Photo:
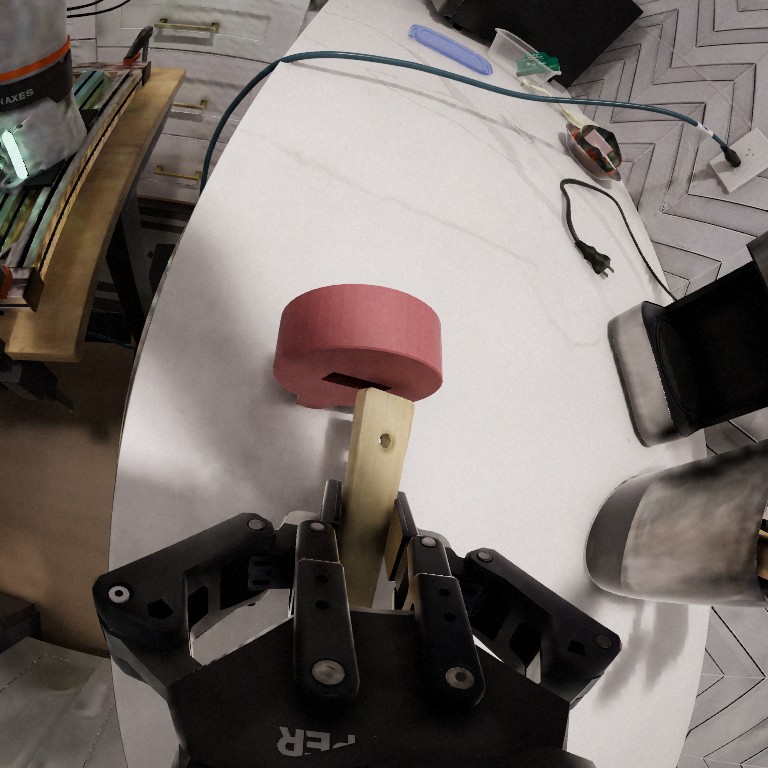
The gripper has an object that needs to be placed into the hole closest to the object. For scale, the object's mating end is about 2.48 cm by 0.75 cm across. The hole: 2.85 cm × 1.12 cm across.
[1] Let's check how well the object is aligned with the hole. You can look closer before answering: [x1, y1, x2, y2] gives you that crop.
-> [210, 300, 530, 620]
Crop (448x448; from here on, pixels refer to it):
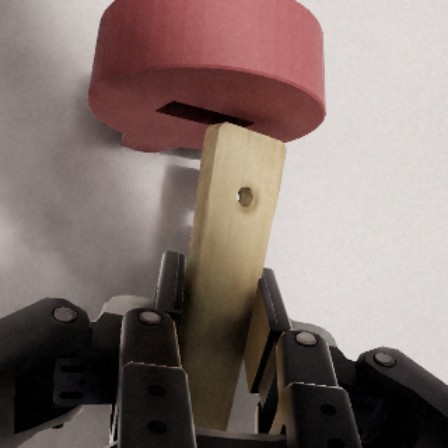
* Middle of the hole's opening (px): [206, 117]
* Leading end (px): [248, 132]
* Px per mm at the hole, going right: 3.4
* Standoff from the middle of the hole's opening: 3.4 mm
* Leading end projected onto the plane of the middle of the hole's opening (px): [248, 121]
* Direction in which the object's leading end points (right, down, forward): [0.15, -0.95, 0.27]
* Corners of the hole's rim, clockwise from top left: [154, 111], [172, 100], [256, 122], [235, 131]

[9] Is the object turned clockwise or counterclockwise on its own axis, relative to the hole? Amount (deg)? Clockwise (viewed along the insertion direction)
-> 0°

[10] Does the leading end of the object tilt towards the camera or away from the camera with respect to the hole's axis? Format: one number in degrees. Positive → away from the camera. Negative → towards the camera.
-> -4

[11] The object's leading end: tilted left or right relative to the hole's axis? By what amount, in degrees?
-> 7° right

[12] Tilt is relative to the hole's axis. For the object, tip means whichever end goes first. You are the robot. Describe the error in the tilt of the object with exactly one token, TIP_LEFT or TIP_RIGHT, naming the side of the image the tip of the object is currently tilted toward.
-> TIP_RIGHT

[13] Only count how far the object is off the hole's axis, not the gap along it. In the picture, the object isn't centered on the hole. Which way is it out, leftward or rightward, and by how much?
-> Rightward, 12.5 mm
